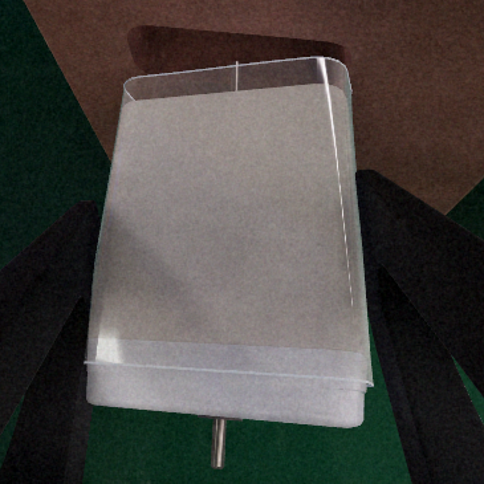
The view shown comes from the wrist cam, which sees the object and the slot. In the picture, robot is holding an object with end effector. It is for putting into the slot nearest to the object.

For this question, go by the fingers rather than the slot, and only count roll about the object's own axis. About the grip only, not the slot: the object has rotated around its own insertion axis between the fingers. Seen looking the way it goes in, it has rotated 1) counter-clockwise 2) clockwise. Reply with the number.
1
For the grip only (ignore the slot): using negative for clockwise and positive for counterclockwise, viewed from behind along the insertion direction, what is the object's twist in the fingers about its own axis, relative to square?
16°
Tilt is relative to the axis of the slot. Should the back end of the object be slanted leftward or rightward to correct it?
It should be slanted leftward.
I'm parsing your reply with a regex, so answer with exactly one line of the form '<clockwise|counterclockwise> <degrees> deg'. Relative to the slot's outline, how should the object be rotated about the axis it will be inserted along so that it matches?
clockwise 15 deg
